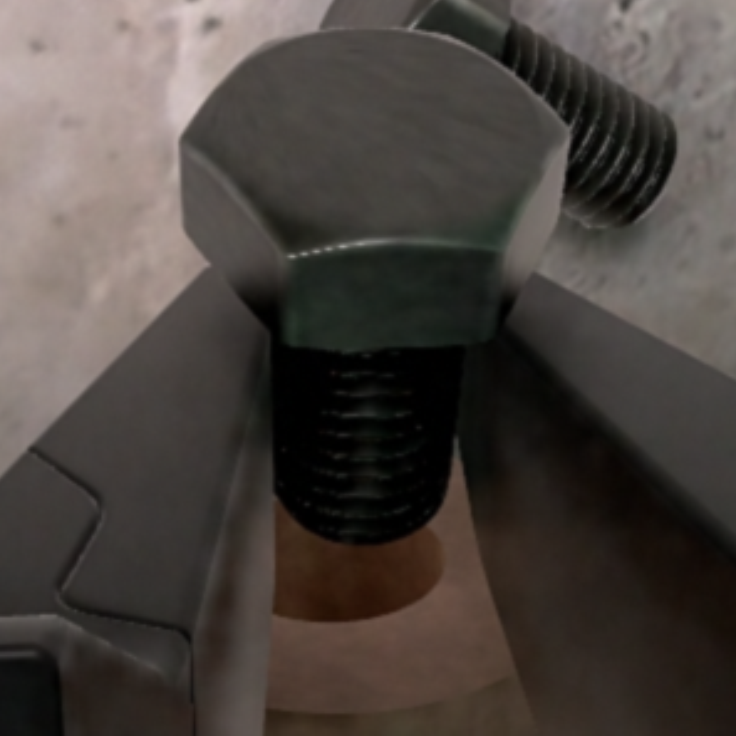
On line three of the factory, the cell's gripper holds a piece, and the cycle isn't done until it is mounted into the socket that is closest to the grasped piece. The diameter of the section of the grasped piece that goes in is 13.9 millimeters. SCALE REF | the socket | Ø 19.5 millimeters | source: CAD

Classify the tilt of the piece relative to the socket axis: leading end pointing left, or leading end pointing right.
left
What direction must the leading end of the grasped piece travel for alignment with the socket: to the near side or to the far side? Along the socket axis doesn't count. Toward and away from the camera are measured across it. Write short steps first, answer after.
Leading end at [359, 477], socket at [326, 553]
Gap along the axis ≈ 12.2 mm
Pushed straight in, it lands at [361, 625]
Its miss has a component of 71.0 px to the near side
Scale that way ≈ 7.09 px/mm
Offset = 71.0 / 7.09 = 10.0 mm
So: far side
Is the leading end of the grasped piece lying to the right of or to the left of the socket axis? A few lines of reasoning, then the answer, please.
Leading end at [359, 477], socket at [326, 553]
Gap along the axis ≈ 12.2 mm
Pushed straight in, it lands at [361, 625]
Its miss has a component of 33.6 px right
Scale that way ≈ 12.64 px/mm
Offset = 33.6 / 12.64 = 2.7 mm
So: right
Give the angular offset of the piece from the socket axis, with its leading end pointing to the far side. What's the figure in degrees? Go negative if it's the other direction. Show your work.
If it were straight, the piece would be seen about 62° from end-on
It's seen about 39° from end-on
Its tail end leans 62 - 39 = 23° to the near side, so its leading end points to the far side
So: 23
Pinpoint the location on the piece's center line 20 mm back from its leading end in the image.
[370, 282]
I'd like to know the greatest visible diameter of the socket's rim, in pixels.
236
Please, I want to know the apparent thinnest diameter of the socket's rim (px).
127
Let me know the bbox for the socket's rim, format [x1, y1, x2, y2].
[209, 494, 445, 622]
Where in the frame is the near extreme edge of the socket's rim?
[326, 622]
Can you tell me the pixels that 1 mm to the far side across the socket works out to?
6.5
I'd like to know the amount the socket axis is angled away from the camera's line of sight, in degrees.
59
